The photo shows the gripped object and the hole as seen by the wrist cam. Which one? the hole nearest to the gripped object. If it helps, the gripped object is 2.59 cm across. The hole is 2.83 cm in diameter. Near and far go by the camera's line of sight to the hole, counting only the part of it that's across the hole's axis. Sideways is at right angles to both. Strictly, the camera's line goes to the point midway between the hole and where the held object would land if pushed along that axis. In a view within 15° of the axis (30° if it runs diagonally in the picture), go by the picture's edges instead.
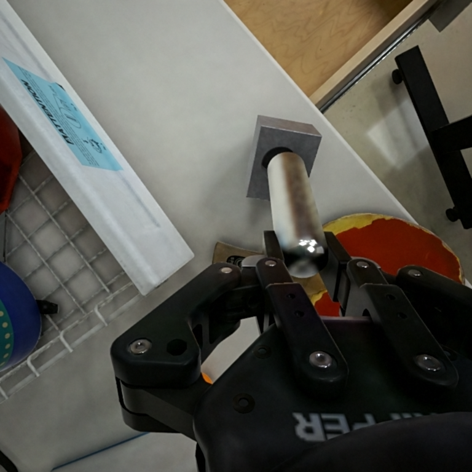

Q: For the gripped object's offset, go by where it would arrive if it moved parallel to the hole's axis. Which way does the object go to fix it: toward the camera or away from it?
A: Away from the camera, 4 mm.
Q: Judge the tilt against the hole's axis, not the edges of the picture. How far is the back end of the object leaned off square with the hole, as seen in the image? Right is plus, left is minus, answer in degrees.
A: -5°
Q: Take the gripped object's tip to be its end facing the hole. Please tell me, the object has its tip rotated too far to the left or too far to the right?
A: Too far to the right.
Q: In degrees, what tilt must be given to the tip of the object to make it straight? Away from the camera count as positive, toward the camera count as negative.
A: +9°
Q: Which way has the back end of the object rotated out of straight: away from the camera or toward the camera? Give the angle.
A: Away from the camera, 9°
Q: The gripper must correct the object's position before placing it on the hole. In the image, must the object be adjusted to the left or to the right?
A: To the left
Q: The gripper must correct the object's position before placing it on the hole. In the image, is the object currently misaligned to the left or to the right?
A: To the right
